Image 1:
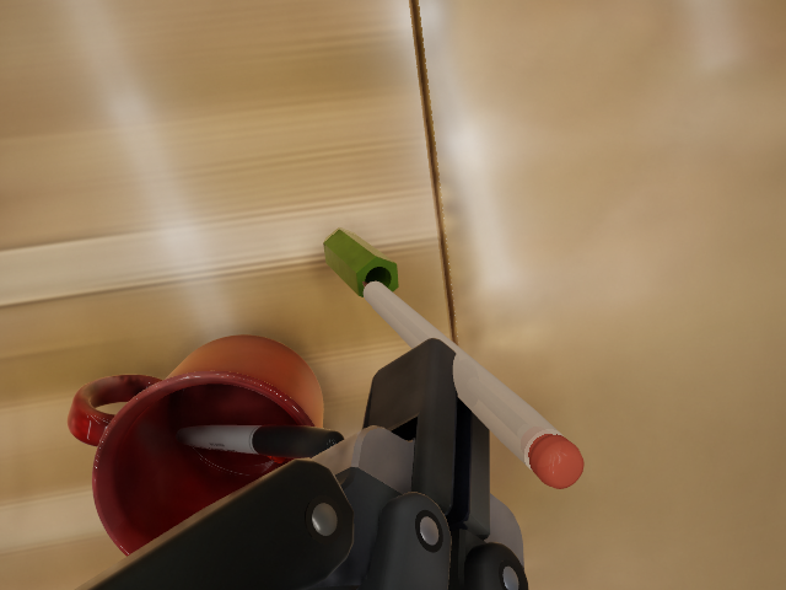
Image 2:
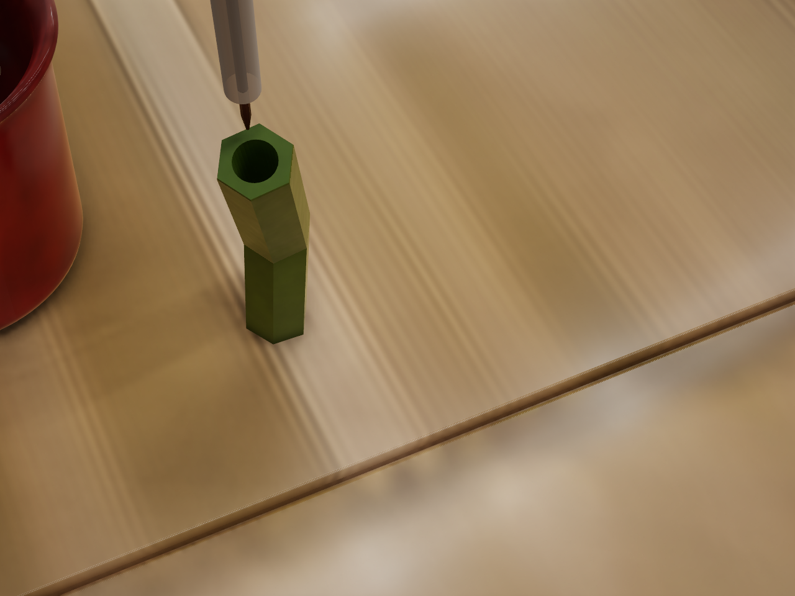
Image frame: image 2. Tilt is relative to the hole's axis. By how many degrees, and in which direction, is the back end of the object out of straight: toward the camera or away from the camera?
6°, away from the camera
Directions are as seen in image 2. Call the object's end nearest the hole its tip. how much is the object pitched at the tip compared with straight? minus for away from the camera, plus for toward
+6°
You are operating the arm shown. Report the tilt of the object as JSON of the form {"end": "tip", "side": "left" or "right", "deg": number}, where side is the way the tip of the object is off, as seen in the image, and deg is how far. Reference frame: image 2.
{"end": "tip", "side": "left", "deg": 6}
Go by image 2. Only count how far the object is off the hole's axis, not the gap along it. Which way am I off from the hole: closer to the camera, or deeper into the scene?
Deeper into the scene.
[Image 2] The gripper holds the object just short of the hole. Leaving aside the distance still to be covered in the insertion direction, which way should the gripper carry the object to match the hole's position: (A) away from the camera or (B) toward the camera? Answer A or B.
B
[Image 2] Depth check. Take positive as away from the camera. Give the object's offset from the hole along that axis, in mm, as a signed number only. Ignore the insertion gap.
+6.9
